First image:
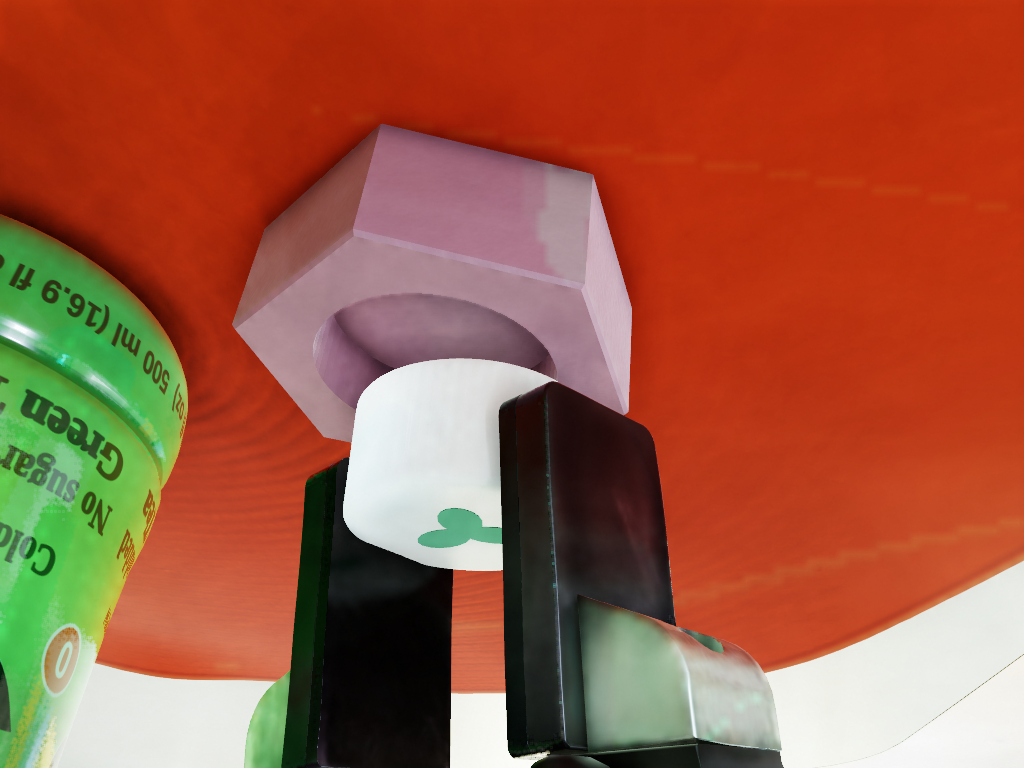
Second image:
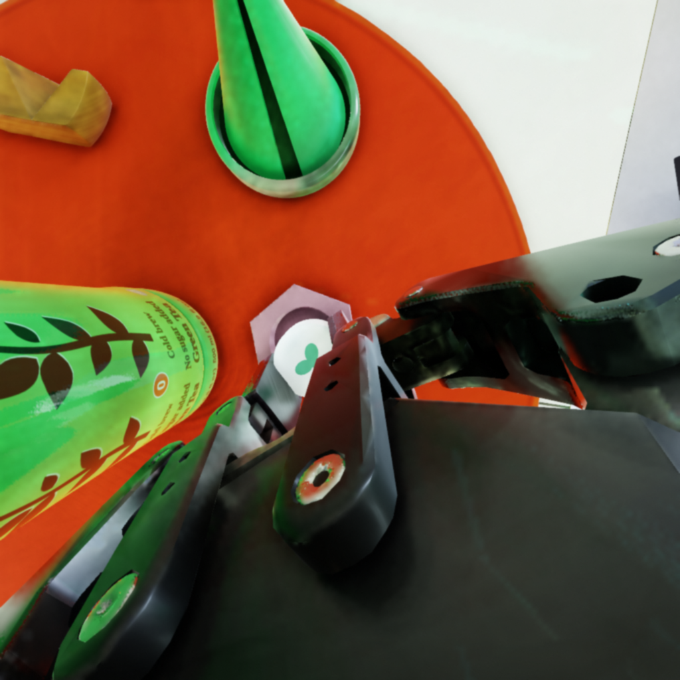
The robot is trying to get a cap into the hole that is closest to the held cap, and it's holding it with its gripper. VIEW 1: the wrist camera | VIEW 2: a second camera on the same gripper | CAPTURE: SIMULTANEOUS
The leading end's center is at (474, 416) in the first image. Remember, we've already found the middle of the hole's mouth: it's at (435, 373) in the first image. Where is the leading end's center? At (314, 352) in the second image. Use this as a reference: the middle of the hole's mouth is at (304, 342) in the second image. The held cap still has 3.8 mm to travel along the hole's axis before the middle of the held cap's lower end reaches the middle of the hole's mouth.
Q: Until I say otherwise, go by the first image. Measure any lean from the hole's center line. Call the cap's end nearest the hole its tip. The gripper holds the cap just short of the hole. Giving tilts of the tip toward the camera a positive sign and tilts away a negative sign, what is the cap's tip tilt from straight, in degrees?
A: +4°
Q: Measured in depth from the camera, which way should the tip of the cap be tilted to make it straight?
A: Away from the camera
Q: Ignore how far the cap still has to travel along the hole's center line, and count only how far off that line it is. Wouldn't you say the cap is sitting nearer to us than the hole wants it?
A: No
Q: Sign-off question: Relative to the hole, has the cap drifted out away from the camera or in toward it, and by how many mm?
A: Out away from the camera, 3 mm
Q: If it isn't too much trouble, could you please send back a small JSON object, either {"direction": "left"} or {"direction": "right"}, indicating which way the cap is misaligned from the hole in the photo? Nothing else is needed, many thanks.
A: {"direction": "right"}
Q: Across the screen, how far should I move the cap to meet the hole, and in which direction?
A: 6 mm to the left
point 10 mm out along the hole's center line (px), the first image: (423, 438)
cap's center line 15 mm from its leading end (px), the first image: (465, 523)
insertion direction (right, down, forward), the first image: [0.10, -0.82, 0.57]
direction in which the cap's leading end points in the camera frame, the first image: [0.05, -0.86, 0.50]
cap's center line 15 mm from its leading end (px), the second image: (311, 361)
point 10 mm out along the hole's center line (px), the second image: (301, 344)
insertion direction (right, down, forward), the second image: [0.03, -0.10, 0.99]
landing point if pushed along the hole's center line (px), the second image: (315, 351)
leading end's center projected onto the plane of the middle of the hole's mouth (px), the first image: (477, 392)
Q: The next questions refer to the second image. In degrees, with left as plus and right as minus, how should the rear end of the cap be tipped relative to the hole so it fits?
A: +2°
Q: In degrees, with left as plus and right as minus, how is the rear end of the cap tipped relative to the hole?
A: -2°
